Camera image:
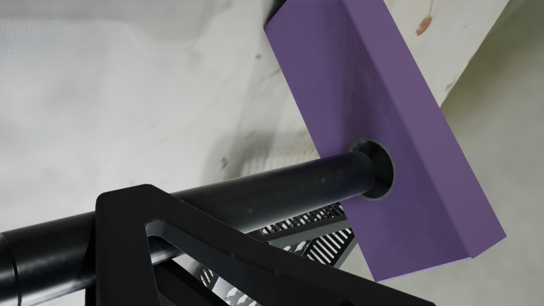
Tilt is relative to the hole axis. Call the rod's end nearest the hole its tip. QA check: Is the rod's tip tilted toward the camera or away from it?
The tip is tilted 3° away from the camera.
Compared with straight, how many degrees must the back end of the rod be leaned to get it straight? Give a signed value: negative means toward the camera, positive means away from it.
+3°
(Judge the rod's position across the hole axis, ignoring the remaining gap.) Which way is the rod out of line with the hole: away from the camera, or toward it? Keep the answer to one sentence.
It is out of line away from the camera.
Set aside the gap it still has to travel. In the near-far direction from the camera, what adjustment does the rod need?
Move it nearer the camera.
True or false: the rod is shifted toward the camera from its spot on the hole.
False
